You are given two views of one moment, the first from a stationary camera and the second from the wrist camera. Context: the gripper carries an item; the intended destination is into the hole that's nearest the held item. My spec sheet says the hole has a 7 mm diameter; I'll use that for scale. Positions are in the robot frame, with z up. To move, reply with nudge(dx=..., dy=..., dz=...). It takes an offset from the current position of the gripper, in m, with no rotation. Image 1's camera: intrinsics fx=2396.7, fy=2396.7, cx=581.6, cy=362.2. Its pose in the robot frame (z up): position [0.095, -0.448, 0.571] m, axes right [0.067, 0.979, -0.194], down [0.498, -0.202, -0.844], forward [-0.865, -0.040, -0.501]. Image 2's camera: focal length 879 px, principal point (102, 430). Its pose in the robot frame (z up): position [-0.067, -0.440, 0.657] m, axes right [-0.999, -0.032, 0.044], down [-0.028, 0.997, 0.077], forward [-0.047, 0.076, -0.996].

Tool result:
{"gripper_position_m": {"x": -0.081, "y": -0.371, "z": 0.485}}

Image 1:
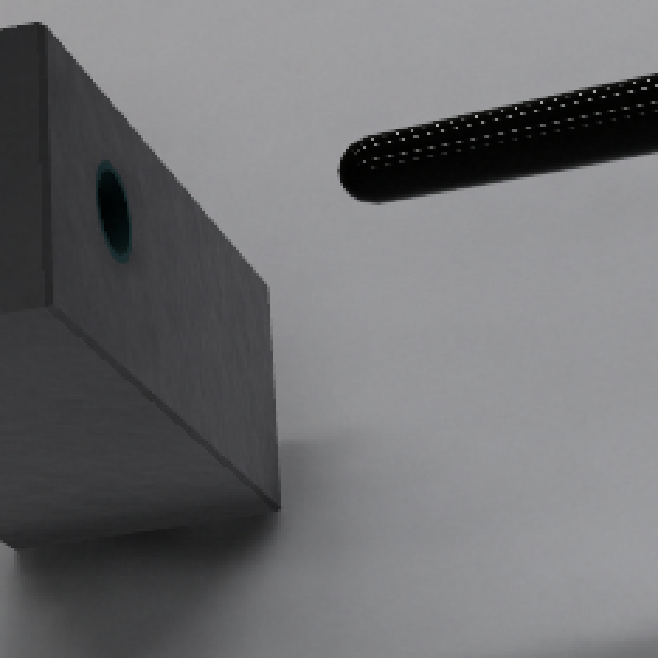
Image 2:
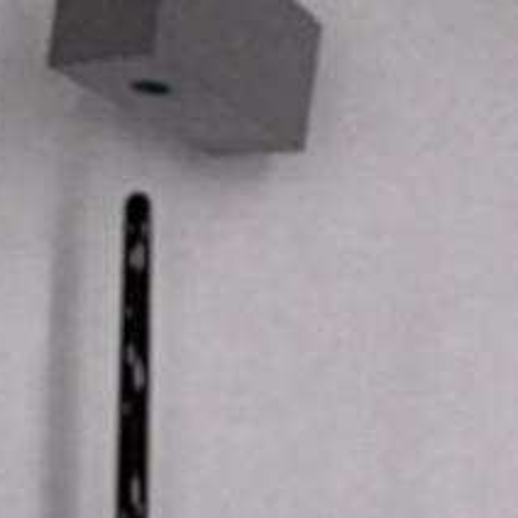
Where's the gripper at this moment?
{"x": -0.081, "y": -0.371, "z": 0.485}
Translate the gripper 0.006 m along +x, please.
nudge(dx=0.006, dy=0.000, dz=0.000)
